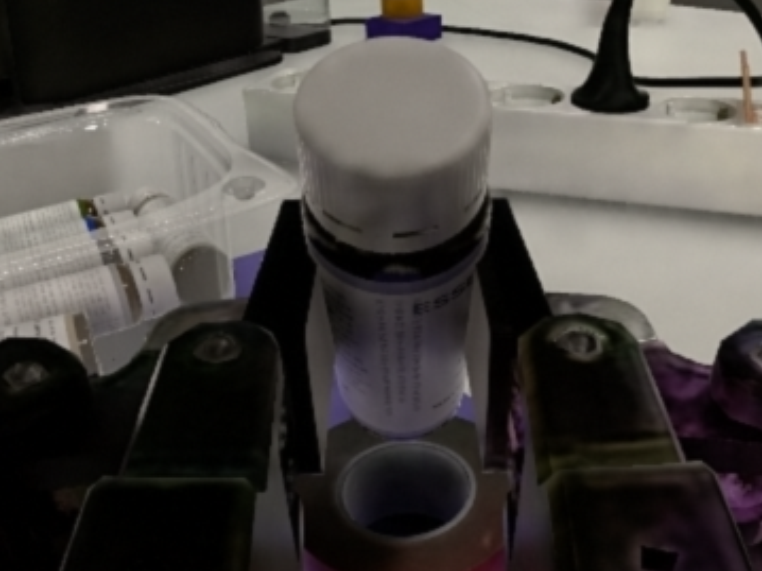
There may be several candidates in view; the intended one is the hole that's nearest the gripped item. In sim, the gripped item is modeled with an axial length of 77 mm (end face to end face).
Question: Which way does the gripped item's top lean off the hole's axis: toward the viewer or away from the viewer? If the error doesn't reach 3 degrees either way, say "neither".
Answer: Toward

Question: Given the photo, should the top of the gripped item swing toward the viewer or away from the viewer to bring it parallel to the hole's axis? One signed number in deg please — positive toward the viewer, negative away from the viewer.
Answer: -28.0

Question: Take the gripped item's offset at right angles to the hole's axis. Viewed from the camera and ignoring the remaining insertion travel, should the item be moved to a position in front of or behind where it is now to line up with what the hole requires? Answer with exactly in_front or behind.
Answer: in_front

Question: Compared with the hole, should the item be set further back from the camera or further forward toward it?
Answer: Further forward
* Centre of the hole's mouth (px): (406,487)
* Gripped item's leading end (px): (402,386)
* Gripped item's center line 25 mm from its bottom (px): (400,327)
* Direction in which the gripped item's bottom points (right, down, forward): [0.03, 0.69, 0.72]
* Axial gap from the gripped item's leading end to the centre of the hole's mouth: 26.6 mm
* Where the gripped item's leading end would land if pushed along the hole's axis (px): (406,480)
